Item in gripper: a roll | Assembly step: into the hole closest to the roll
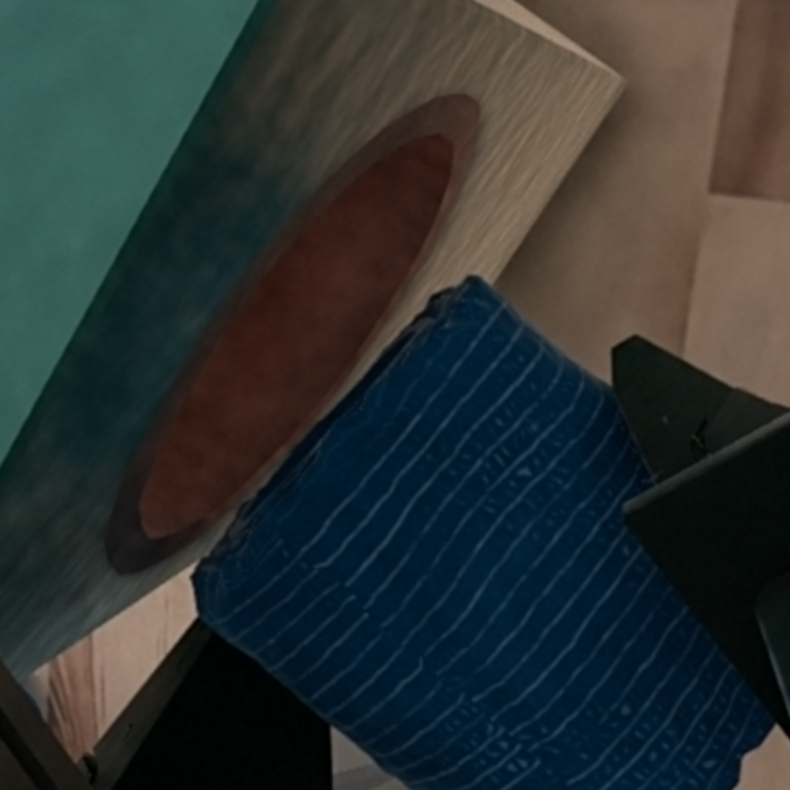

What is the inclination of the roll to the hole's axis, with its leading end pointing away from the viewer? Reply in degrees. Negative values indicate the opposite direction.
-13

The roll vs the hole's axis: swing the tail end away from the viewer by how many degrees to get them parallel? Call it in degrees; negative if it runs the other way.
-13

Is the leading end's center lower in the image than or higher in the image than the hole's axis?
lower

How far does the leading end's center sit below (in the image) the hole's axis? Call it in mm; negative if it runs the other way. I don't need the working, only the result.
6.0

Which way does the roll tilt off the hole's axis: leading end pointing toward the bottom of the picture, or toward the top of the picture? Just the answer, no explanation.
up

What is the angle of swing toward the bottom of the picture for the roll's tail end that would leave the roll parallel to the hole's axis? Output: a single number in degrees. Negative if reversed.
-6

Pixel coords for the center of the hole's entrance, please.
(306, 340)

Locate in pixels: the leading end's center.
(321, 418)

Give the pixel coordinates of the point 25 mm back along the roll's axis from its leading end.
(484, 563)

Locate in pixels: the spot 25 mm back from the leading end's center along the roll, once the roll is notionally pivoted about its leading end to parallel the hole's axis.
(501, 551)

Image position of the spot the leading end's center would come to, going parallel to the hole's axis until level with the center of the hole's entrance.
(275, 383)
